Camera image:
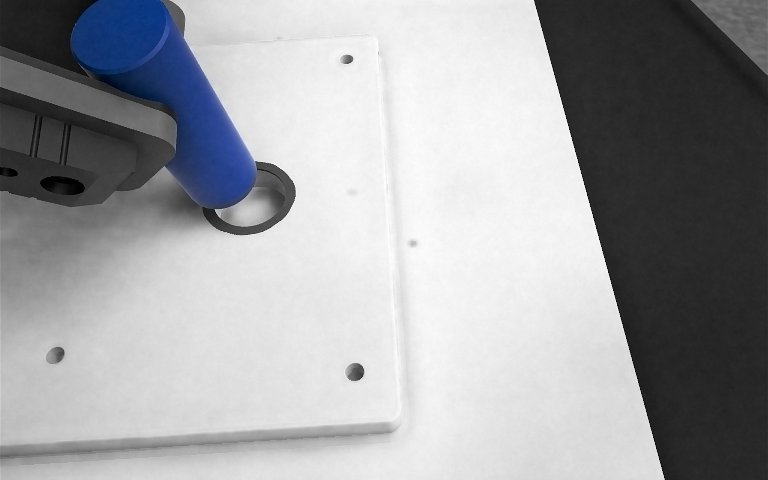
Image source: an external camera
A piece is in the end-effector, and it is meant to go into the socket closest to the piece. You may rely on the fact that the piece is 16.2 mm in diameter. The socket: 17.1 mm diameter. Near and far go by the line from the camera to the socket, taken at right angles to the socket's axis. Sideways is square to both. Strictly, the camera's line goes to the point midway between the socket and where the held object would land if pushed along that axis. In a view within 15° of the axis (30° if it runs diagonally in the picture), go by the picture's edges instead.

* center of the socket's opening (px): (249, 196)
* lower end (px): (222, 177)
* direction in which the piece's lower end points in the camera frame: [0.11, 0.38, 0.92]
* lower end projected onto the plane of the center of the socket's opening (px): (231, 201)
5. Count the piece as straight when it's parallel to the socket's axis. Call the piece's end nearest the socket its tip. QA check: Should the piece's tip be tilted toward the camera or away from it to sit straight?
The tip should be tilted 8° toward the camera.
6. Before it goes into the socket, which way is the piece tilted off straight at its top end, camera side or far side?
Camera side
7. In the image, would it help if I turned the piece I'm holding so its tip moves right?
No
